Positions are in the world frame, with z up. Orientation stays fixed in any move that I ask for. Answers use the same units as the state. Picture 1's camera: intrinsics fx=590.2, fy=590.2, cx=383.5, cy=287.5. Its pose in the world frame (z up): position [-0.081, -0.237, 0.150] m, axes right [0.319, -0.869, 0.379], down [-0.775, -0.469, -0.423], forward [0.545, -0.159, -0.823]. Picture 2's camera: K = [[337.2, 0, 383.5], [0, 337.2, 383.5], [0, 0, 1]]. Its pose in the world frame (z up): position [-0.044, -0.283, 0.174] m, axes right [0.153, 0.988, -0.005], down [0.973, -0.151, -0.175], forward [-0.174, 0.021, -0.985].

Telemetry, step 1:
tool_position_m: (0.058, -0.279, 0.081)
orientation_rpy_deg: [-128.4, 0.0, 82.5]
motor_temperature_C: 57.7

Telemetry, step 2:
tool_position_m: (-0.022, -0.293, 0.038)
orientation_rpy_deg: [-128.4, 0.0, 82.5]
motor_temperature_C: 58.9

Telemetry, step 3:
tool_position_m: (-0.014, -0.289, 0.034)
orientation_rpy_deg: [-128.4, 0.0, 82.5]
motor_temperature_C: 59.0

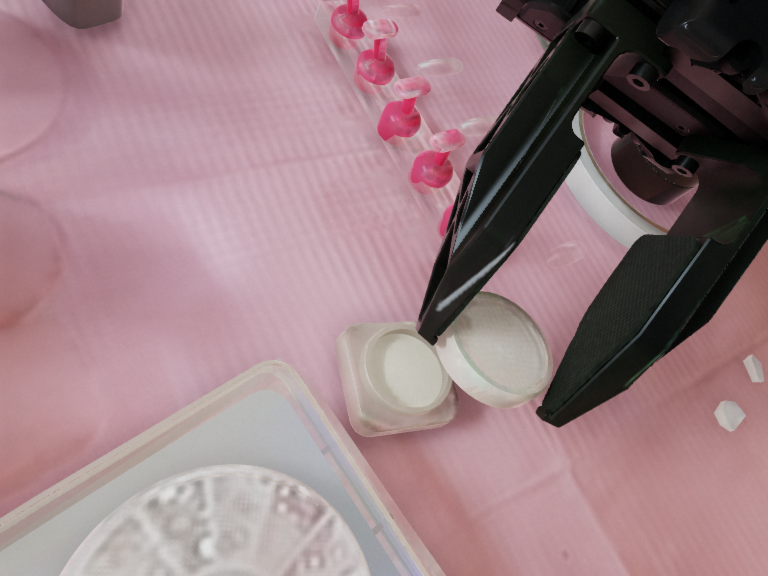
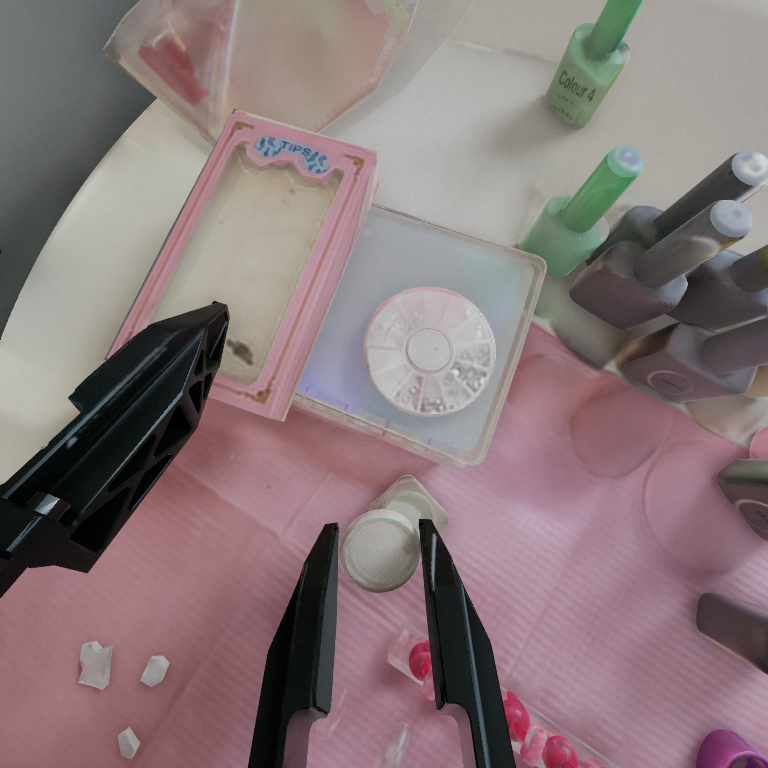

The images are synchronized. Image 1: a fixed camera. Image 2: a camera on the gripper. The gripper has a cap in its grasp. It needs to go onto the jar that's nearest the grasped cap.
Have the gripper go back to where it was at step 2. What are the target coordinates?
(-0.022, -0.293, 0.038)
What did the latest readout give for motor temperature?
59.0 C
